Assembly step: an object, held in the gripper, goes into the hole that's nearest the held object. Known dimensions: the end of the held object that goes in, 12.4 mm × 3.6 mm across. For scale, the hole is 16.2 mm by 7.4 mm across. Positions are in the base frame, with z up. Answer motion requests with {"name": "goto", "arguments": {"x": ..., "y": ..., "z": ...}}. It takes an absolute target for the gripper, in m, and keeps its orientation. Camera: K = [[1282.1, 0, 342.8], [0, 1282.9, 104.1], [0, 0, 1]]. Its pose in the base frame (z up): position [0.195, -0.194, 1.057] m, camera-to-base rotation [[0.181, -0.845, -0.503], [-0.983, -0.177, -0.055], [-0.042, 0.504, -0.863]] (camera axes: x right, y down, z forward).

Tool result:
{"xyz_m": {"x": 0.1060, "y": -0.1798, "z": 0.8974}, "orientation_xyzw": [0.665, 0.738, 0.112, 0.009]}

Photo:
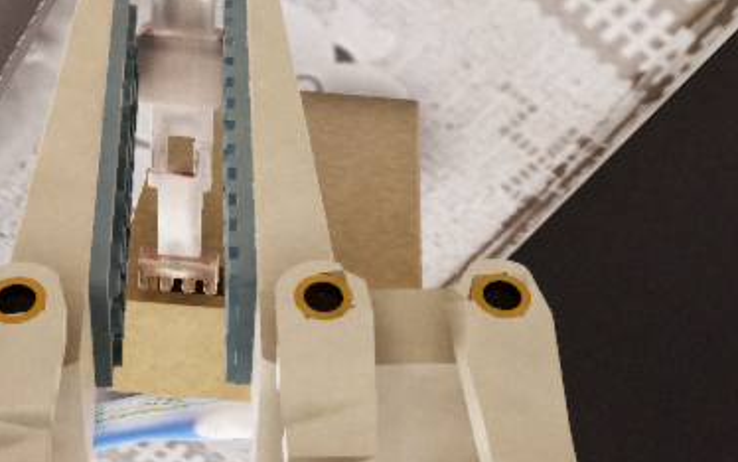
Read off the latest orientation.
[0.665, 0.738, 0.112, 0.009]
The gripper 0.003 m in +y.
{"name": "goto", "arguments": {"x": 0.1060, "y": -0.1768, "z": 0.8974}}
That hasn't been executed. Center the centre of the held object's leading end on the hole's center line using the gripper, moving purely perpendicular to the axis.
{"name": "goto", "arguments": {"x": 0.1064, "y": -0.1835, "z": 0.8945}}
